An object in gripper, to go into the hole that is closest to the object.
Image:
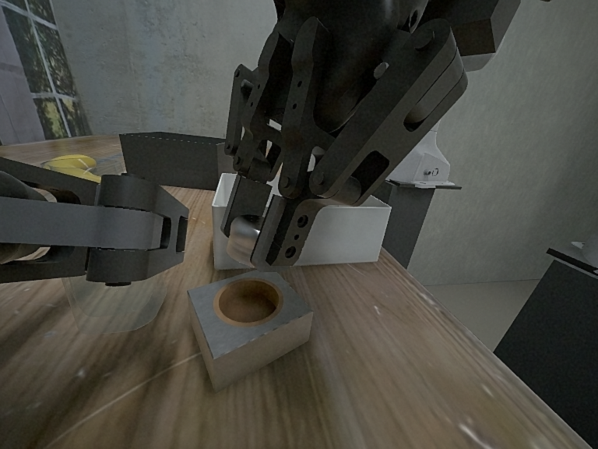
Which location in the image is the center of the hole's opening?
(249, 299)

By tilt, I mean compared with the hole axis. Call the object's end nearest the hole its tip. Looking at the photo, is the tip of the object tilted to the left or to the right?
To the left.

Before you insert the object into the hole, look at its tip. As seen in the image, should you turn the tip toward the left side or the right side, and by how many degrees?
The right side, 13 degrees

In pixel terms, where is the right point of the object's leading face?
(282, 259)

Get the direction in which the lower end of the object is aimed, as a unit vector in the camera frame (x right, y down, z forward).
[-0.29, 0.93, 0.23]

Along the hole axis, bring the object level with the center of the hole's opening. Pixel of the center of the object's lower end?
(254, 290)

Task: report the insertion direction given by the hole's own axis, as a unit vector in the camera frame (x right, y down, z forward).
[-0.10, 0.91, 0.41]

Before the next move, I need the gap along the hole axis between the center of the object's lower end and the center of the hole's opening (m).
0.0268

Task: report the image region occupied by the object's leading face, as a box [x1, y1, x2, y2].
[226, 242, 282, 268]

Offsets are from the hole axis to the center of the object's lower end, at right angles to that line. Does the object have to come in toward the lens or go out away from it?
in

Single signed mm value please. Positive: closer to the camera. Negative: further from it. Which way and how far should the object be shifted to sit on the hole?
7.6

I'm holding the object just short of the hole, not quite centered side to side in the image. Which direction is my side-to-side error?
Rightward.

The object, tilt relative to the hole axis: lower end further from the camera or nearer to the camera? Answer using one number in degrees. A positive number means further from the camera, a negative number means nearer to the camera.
-8

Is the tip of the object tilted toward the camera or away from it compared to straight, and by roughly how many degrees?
Toward the camera, 8°
